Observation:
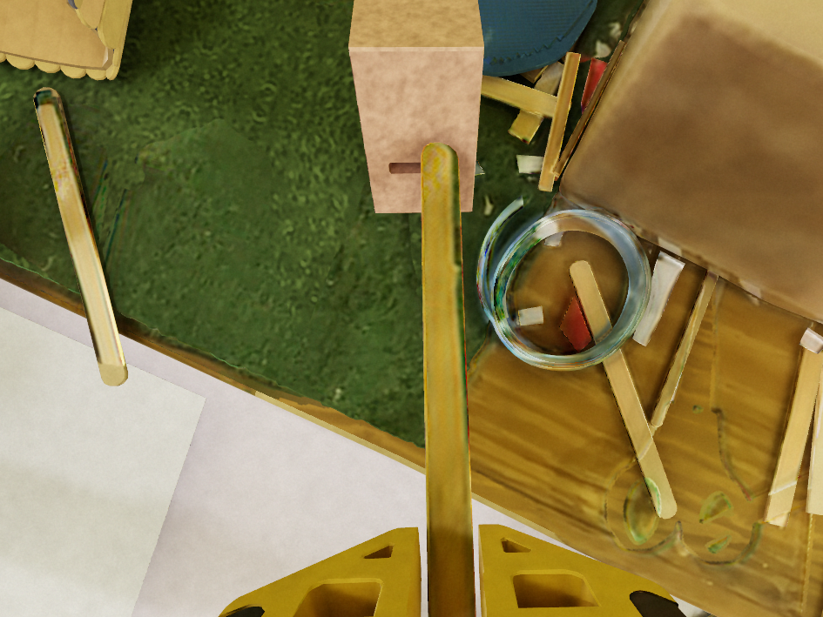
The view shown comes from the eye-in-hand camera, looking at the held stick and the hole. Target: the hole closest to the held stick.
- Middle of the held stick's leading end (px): (439, 143)
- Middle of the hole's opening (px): (409, 168)
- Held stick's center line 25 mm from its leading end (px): (441, 232)
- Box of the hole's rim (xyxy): [388, 162, 430, 173]
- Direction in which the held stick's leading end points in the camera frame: [-0.03, -0.97, 0.23]
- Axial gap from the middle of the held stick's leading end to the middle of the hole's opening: 3 mm
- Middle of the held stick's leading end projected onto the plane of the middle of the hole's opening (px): (439, 136)
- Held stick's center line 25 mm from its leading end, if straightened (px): (442, 213)
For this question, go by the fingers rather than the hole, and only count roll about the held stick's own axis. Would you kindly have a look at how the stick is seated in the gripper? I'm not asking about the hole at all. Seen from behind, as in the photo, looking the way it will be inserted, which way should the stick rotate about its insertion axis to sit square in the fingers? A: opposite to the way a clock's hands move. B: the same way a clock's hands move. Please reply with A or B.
A
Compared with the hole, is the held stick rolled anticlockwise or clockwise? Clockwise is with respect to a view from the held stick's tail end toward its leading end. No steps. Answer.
Clockwise
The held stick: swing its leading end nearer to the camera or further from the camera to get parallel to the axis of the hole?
Further
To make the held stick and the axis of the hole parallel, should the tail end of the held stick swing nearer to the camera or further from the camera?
Nearer
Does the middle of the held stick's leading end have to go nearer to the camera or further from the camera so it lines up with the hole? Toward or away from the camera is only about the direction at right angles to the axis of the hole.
Further
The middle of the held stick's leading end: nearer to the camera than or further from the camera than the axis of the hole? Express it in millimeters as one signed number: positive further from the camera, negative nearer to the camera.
-9
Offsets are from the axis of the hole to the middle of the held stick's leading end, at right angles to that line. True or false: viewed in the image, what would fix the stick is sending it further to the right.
False
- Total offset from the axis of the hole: 12 mm
